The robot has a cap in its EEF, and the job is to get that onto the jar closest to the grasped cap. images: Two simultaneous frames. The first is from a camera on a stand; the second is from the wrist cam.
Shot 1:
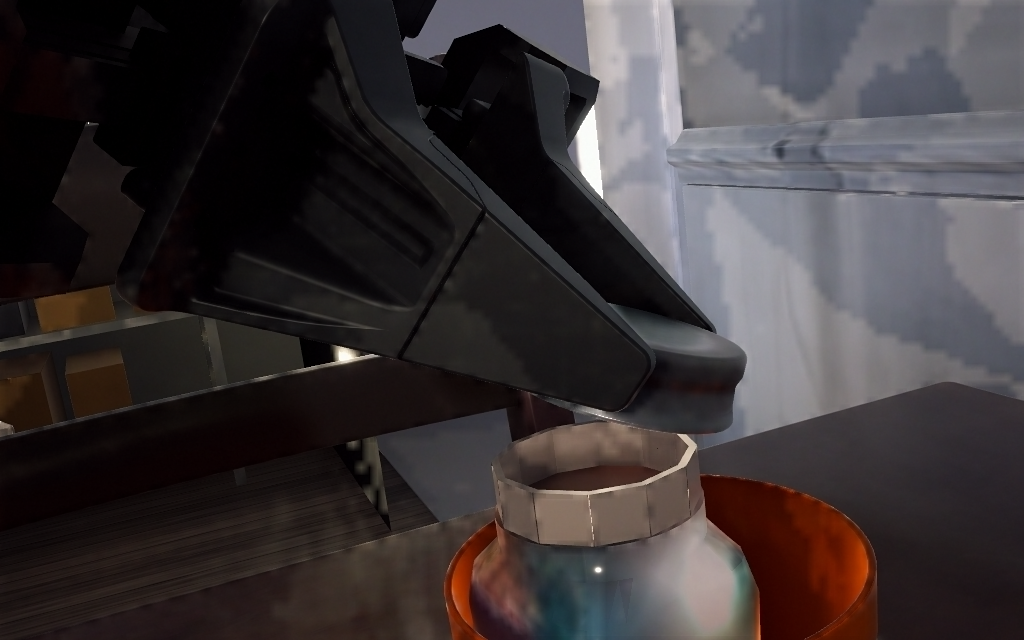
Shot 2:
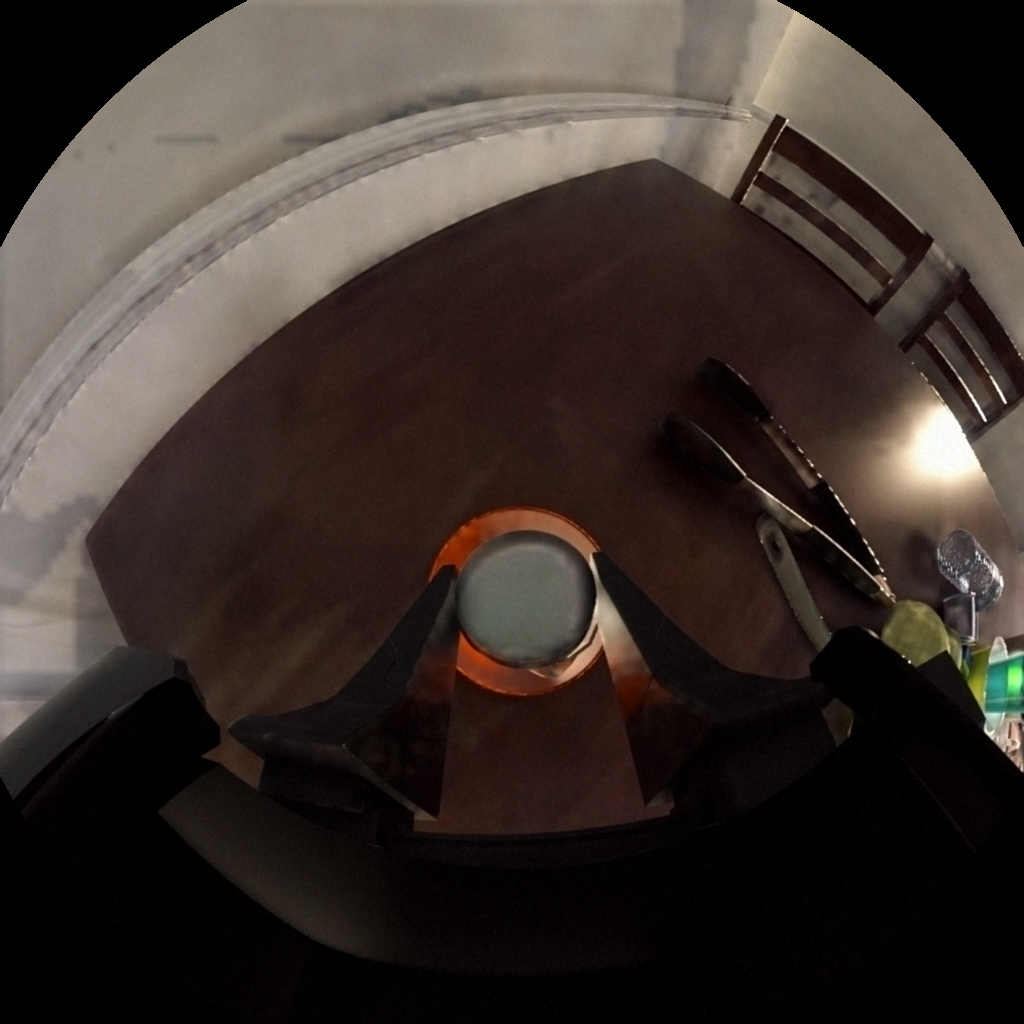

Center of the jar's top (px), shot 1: x=592, y=453
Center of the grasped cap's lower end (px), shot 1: x=616, y=393
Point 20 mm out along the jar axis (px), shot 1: x=579, y=343
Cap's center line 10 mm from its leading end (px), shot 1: x=629, y=340
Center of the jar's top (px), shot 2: x=551, y=612
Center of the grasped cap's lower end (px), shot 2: x=526, y=605
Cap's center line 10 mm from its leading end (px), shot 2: x=525, y=593
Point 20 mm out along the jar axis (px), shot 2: x=564, y=607
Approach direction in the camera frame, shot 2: [-0.10, 0.31, 0.95]
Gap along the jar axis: 8.1 mm
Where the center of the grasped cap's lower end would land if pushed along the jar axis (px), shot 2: x=523, y=607
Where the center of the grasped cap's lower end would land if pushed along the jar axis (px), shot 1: x=620, y=435
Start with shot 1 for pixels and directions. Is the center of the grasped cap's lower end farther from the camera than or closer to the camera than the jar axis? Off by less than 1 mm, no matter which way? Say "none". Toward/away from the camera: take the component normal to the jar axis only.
Farther
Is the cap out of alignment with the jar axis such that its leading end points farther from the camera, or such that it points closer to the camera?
Closer
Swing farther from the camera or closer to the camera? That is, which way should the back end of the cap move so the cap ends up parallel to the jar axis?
Closer
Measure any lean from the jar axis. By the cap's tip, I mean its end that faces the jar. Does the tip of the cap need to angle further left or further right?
Further right
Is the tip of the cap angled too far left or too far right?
Too far left
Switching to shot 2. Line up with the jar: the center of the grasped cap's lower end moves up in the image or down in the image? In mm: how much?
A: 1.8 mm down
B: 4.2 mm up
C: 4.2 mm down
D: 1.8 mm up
A
